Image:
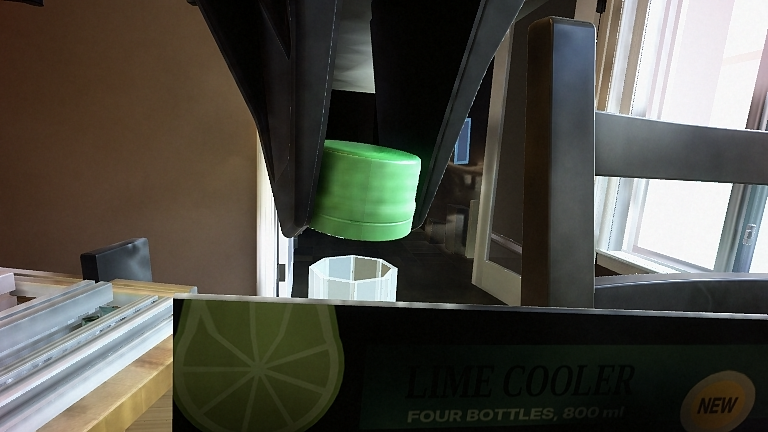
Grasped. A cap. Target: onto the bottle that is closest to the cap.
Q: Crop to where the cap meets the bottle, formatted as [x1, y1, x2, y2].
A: [270, 130, 490, 350]
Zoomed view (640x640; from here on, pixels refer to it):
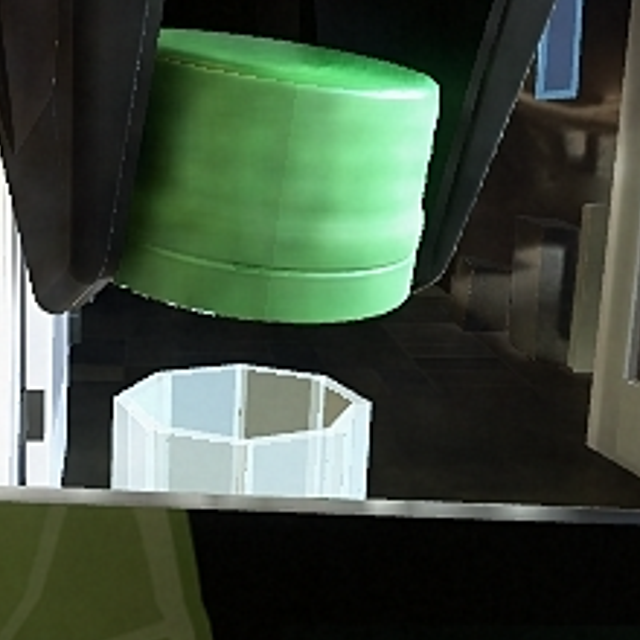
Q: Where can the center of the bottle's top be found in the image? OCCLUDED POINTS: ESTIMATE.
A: (244, 400)
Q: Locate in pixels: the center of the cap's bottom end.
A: (248, 264)
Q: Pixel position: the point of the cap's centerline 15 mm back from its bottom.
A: (274, 75)
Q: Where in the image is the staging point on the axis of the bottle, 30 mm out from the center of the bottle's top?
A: (260, 21)
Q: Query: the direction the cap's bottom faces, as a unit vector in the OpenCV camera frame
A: [-0.15, 0.95, 0.27]
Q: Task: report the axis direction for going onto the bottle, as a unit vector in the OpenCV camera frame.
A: [-0.05, 0.98, 0.17]
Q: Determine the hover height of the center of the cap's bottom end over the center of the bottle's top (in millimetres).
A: 11 mm
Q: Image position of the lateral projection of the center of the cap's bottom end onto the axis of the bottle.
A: (249, 264)
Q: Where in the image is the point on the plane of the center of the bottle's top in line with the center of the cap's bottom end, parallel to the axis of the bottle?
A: (242, 401)
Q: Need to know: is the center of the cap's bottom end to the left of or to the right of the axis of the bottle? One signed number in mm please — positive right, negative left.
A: 0
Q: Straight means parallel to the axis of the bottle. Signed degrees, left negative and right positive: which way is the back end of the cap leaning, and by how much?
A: +5°
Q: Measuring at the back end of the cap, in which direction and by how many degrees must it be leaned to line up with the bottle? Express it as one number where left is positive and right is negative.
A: +5°
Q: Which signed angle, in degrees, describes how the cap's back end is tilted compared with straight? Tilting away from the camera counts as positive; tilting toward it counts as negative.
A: -6°
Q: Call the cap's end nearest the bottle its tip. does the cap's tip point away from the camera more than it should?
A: yes
